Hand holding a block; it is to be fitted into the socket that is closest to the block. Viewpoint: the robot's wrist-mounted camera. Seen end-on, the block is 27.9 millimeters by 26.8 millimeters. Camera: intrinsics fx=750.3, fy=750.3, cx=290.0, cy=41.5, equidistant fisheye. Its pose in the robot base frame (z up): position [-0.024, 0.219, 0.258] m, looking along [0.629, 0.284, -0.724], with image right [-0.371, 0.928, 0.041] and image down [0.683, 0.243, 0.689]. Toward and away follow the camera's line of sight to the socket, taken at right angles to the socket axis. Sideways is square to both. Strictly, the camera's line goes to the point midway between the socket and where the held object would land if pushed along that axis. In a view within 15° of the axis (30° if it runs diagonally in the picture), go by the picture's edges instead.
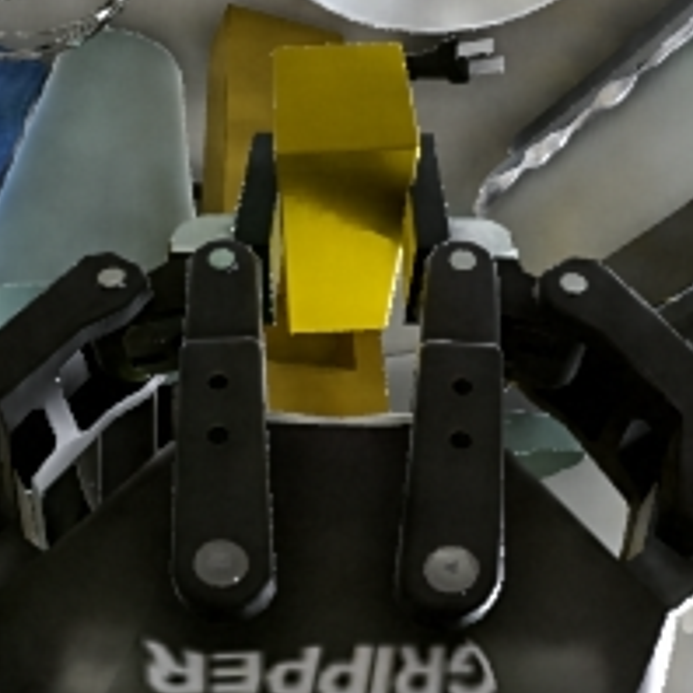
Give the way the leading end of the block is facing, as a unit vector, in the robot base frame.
[0.92, 0.40, -0.01]
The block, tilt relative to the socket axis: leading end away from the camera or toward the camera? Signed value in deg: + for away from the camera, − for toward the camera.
+17
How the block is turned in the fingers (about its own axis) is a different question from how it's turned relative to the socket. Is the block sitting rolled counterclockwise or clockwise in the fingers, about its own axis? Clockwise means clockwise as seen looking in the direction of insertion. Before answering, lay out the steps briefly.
Across its leading end, its midline runs from (286, 289) to (382, 284)
Square in the fingers, that would run from (286, 286) to (382, 288)
So it's rolled about 5° counterclockwise
Answer: Counterclockwise
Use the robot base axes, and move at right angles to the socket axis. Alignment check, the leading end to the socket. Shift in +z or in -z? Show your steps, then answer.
Move right ≈ 1.6 mm, along [0.00, 0.75, 0.66]
Move away from the camera ≈ -1.4 mm, along [0.00, 0.66, -0.75]
z: 1.6 × 0.66 + -1.4 × -0.75 = 2.1 mm
Answer: +z
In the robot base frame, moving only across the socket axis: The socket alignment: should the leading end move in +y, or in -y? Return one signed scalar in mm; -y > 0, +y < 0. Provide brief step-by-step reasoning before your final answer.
Move right ≈ 1.6 mm, along [0.00, 0.75, 0.66]
Move away from the camera ≈ -1.4 mm, along [0.00, 0.66, -0.75]
y: 1.6 × 0.75 + -1.4 × 0.66 = 0.3 mm
Answer: -0.3
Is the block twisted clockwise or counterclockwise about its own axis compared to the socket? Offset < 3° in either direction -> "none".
none
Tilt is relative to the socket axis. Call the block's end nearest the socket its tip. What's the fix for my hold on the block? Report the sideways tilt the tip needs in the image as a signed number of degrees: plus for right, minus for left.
-17°
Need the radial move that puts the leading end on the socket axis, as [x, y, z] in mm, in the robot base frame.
[0.0, 0.3, 2.1]
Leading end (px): (334, 287)
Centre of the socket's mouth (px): (309, 321)
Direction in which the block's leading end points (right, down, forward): [0.03, 0.71, 0.70]
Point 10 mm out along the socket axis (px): (323, 307)
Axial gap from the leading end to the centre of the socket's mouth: 18.8 mm
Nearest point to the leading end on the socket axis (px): (336, 294)
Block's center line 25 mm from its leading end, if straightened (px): (375, 243)
